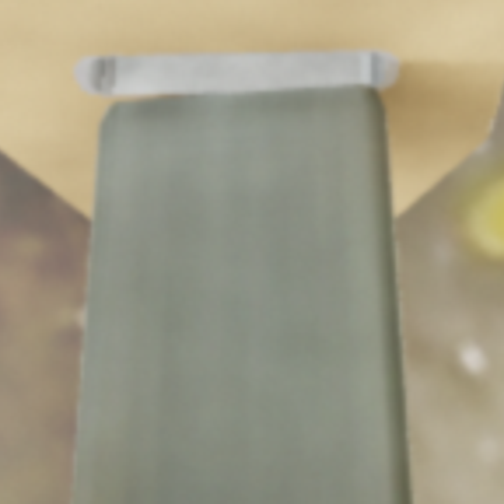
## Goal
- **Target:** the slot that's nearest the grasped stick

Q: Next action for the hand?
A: Twist the grasped stick 8 degrees clockwise, as seen from its rear end. Then push it straight in.

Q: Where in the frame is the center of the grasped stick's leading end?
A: [241, 102]

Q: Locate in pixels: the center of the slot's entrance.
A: [236, 74]

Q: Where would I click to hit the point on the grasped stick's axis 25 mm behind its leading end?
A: [240, 424]

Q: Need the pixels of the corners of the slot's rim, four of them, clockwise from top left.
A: [83, 57], [389, 51], [383, 89], [92, 95]

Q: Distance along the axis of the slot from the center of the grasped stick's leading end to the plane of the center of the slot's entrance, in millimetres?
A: 3 mm

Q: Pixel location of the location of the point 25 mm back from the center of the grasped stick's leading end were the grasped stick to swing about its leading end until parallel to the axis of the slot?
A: [245, 423]

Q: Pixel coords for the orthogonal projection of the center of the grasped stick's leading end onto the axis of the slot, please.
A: [236, 103]

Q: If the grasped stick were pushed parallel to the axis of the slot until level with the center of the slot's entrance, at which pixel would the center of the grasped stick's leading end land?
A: [241, 73]
